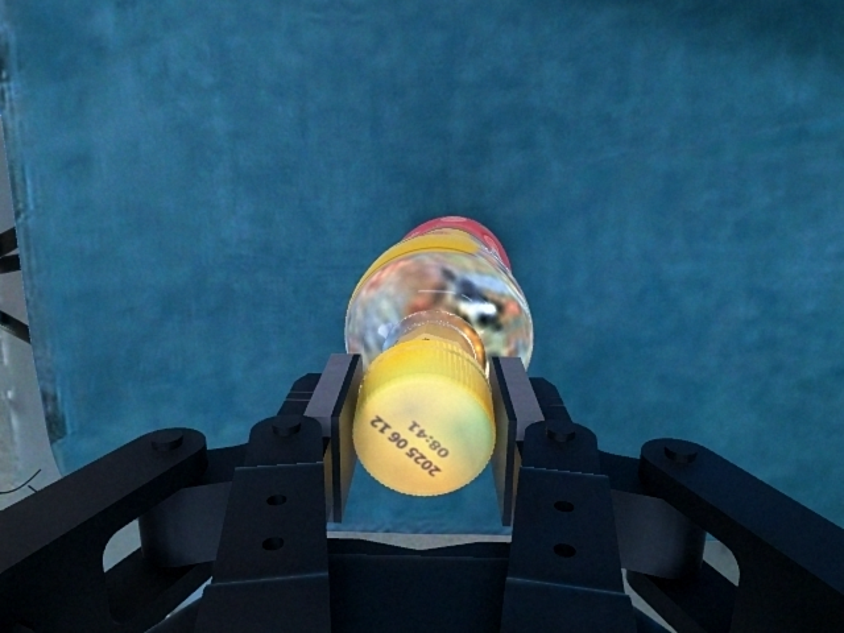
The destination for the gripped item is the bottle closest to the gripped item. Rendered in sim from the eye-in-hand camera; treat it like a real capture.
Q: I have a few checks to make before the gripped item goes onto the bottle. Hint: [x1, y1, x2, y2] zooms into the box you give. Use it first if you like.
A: [270, 280, 560, 570]
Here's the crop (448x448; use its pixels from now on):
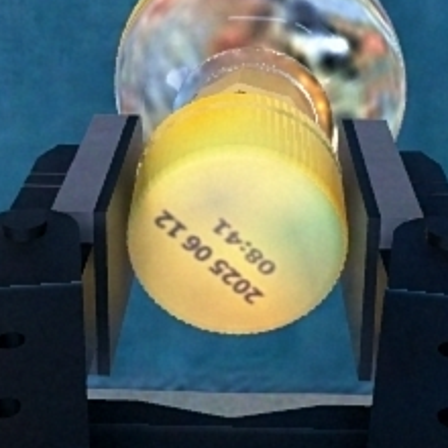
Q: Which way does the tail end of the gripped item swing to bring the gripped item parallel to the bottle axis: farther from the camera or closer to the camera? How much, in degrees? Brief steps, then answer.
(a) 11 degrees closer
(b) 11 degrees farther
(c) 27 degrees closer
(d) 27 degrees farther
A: If it were straight, the gripped item would be seen about 19° from end-on
It's seen about 30° from end-on
Its tail end leans 30 - 19 = 11° farther from the camera, so its leading end points closer to the camera
Final answer: a
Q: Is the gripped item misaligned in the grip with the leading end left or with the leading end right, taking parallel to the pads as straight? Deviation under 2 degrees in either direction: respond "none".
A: none
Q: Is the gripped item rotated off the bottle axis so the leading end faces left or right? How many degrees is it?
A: Left, 5 degrees
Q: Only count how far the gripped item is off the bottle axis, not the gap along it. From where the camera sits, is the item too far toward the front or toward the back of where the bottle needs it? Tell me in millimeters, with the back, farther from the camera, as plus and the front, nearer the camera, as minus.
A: -5.0 mm
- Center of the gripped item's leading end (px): (239, 185)
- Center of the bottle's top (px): (246, 150)
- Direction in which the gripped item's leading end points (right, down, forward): [0.02, -0.40, 0.92]
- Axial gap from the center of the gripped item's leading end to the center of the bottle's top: 34.3 mm
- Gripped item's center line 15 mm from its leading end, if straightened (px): (231, 221)
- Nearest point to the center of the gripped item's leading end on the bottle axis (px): (232, 216)
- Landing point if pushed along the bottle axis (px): (251, 124)
